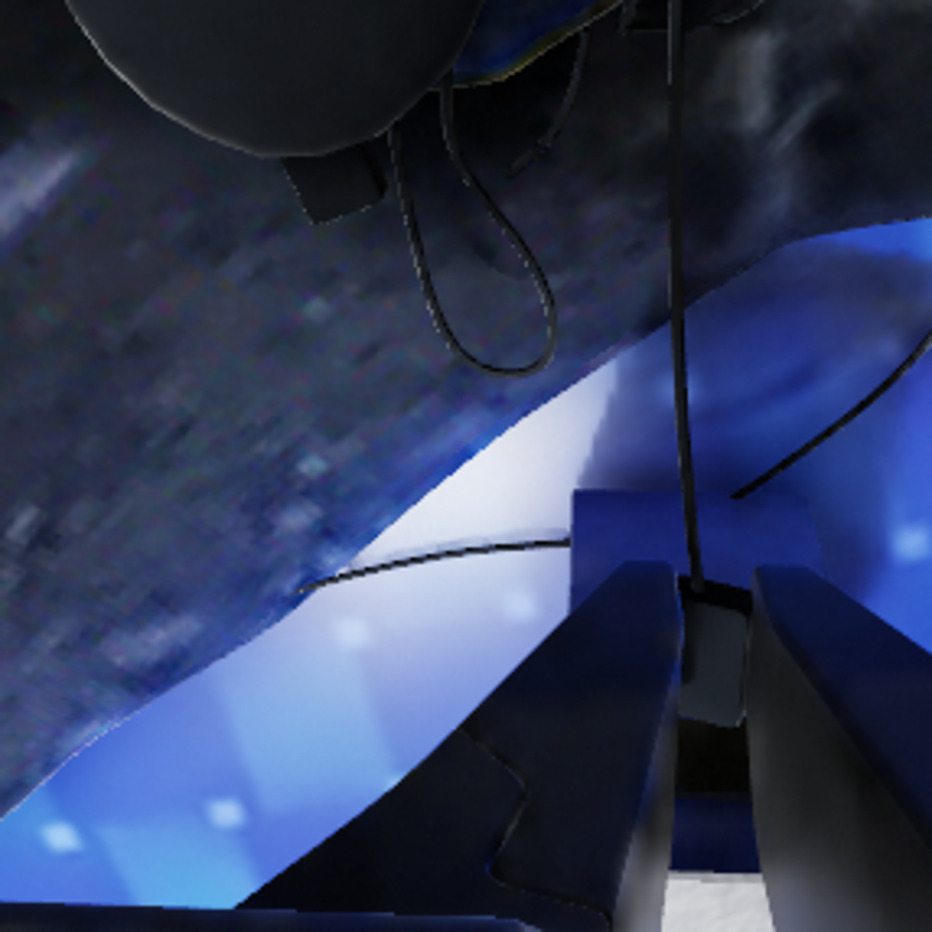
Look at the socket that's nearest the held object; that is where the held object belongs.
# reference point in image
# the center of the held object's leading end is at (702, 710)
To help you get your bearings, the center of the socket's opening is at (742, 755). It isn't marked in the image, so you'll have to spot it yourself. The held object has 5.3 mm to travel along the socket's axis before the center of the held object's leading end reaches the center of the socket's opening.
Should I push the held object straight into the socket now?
Not yet. Twist the held object 23.2° anticlockwise, as seen from its tail end. Move the held object 3.5 mm to the right. Then push it straight in.
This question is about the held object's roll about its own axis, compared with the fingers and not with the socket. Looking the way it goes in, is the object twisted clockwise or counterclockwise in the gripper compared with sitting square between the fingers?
It's twisted clockwise in the gripper.
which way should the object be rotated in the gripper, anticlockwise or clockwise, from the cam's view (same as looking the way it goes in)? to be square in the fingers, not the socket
anticlockwise
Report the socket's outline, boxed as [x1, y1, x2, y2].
[662, 719, 828, 793]
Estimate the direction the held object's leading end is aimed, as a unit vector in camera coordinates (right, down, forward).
[-0.01, 0.88, 0.47]
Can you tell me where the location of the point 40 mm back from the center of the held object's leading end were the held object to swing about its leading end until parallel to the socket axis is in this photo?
(740, 216)
